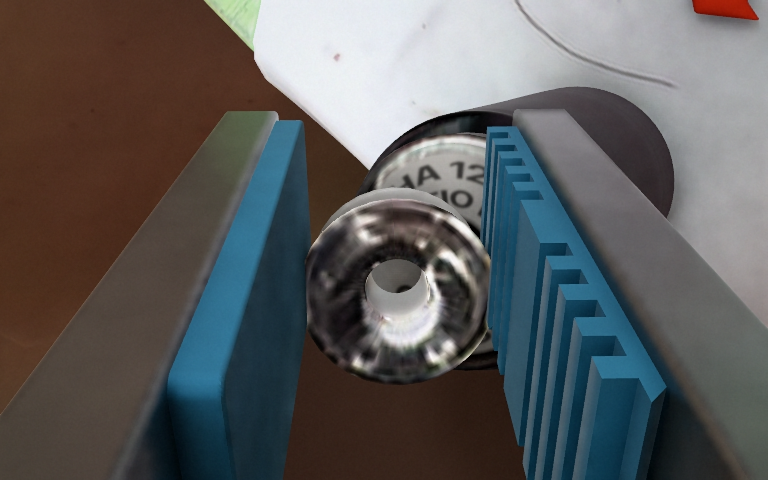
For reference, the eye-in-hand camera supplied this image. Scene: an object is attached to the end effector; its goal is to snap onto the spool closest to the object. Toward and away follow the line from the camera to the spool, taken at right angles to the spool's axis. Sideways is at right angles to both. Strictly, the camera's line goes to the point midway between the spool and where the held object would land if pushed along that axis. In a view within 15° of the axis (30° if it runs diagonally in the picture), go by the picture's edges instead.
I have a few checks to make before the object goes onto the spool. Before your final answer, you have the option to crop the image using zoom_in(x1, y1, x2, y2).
zoom_in(190, 20, 650, 480)
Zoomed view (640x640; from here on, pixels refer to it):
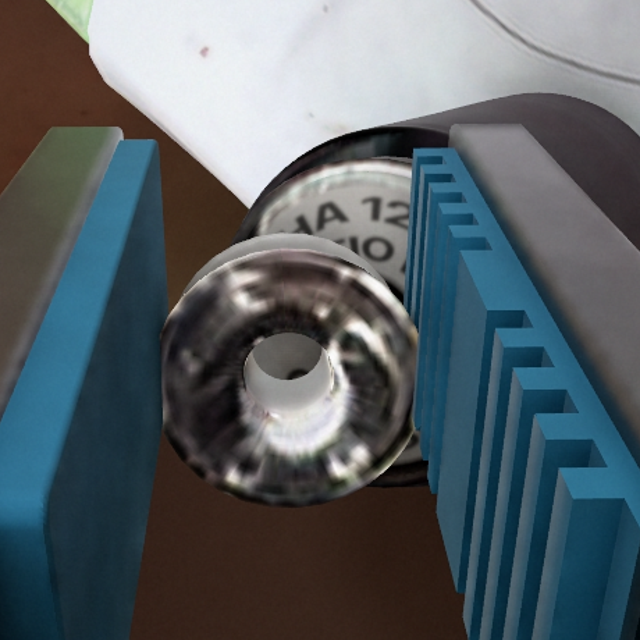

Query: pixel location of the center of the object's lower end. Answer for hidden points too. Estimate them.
(287, 346)

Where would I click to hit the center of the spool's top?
(364, 327)

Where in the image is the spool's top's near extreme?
(511, 241)

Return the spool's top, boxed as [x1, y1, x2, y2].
[214, 159, 536, 488]

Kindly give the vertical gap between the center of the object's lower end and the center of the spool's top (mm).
7.8 mm

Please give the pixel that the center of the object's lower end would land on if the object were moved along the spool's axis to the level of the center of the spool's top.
(316, 330)

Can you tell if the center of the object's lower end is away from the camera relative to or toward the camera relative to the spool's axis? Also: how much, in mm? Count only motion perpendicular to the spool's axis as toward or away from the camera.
Away, 4.4 mm

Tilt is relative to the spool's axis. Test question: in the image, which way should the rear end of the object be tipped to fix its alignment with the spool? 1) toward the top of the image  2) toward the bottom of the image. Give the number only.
1

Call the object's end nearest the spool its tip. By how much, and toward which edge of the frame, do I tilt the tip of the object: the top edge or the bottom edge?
17° toward the bottom edge

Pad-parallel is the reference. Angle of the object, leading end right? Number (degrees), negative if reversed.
1

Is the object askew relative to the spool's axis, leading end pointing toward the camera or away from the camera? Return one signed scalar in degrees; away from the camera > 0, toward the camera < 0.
16
